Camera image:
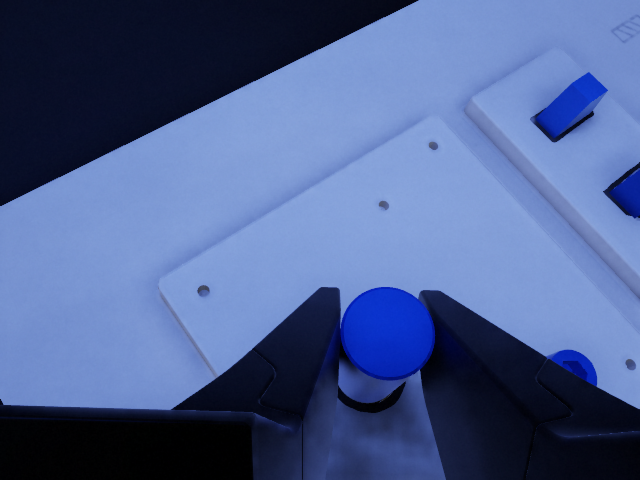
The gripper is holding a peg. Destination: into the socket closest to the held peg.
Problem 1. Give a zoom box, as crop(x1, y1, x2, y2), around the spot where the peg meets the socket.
crop(270, 230, 500, 460)
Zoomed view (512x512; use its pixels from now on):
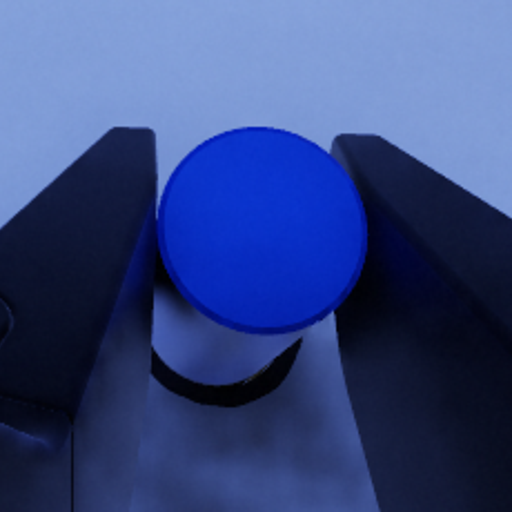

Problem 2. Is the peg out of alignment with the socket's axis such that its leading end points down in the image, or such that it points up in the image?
Up

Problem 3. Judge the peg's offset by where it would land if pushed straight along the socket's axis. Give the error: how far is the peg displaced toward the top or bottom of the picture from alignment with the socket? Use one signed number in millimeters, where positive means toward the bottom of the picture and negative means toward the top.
+2 mm

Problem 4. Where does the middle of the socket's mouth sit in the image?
[218, 315]

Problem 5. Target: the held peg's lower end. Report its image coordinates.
[214, 312]

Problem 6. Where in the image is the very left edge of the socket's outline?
[149, 313]

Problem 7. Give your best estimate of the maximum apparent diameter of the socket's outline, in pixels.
143

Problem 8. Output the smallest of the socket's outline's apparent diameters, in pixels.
131

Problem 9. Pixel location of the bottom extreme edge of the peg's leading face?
[216, 386]

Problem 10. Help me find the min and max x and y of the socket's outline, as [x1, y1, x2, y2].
[149, 247, 284, 386]

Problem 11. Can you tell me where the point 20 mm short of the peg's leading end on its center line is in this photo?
[228, 285]

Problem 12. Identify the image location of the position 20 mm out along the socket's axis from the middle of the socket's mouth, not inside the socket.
[260, 282]

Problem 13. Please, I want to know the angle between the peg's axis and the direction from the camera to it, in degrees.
9

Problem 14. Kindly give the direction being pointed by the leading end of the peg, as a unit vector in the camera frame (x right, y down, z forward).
[0.01, 0.36, 0.93]

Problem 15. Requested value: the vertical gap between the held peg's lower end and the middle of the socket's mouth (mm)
10

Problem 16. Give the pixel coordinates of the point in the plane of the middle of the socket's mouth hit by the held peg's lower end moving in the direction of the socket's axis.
[195, 327]
